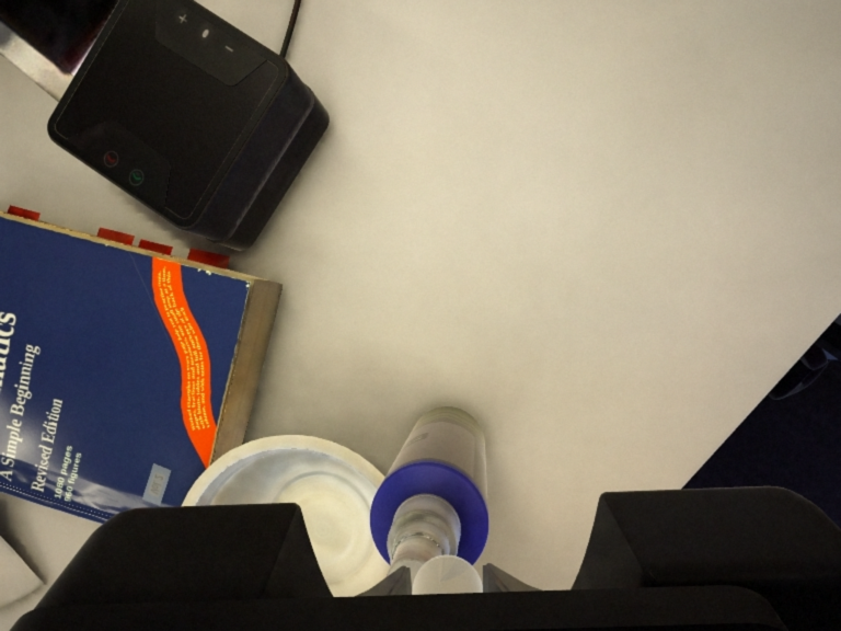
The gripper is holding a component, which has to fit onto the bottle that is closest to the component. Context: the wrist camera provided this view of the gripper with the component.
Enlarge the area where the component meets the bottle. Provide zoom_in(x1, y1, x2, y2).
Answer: zoom_in(330, 391, 570, 631)
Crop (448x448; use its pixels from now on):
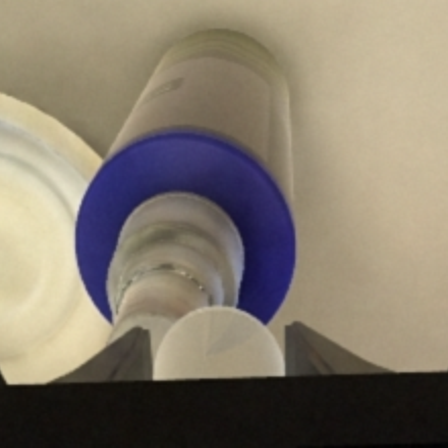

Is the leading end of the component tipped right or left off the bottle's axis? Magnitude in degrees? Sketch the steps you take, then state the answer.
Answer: Leading end at (219, 375)
10 mm back along its center line: (220, 401)
If it were straight, that would be at (215, 409)
The difference has a component of 3.5 px right
At about 6.39 px/mm, that's 3.5 / 6.39 = 0.5 mm
Its back end leans asin(0.5 / 10) = 3° that way, so its leading end points left
=> 3 deg left

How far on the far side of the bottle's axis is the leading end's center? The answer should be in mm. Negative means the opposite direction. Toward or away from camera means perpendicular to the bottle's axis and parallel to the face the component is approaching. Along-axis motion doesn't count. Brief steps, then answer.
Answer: Leading end at (219, 375), bottle at (152, 365)
Gap along the axis ≈ 2.7 mm
Pushed straight on, it lands at (220, 366)
Its miss has a component of 14.7 px towards the camera
Scale that way ≈ 5.77 px/mm
Offset = 14.7 / 5.77 = 2.5 mm
=> -2.5

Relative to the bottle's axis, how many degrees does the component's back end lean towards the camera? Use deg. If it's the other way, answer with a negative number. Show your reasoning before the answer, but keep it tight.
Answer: If it were straight, the component would be seen about 29° from end-on
It's seen about 21° from end-on
Its back end leans 29 - 21 = 8° towards the camera, so its leading end points away from the camera
=> 8

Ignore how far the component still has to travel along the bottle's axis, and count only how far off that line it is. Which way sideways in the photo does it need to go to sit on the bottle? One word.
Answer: left

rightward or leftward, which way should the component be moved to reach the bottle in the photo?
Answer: leftward

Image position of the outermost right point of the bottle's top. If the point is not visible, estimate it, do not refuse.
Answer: (202, 377)

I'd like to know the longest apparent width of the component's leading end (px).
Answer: 141

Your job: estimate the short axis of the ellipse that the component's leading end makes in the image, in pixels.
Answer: 131

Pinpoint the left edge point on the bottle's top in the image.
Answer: (103, 353)

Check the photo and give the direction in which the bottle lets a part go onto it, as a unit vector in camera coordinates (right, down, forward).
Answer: [0.11, 0.00, 0.99]

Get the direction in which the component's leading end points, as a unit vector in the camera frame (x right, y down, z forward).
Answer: [0.04, 0.13, 0.99]

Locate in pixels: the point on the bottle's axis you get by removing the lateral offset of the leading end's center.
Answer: (150, 373)
